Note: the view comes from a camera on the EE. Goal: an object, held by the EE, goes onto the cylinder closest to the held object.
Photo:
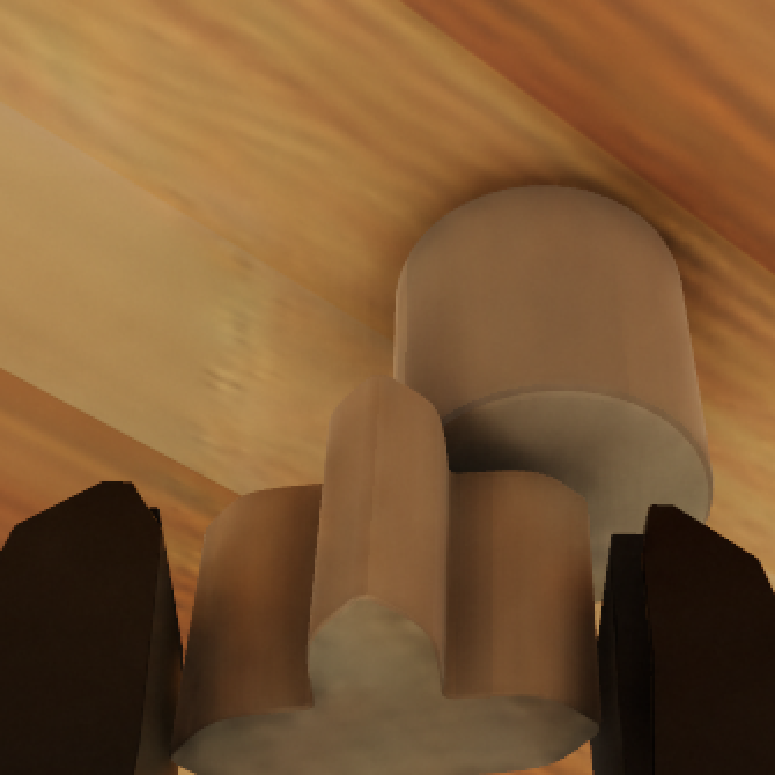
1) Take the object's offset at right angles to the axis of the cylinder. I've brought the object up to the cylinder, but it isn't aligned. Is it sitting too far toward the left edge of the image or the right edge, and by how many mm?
The left edge, 13.8 mm
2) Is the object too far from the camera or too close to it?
Too close to the camera, by 1.6 mm.
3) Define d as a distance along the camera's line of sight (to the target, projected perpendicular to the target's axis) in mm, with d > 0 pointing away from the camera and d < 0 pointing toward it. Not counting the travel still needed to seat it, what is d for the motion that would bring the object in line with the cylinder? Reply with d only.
1.6
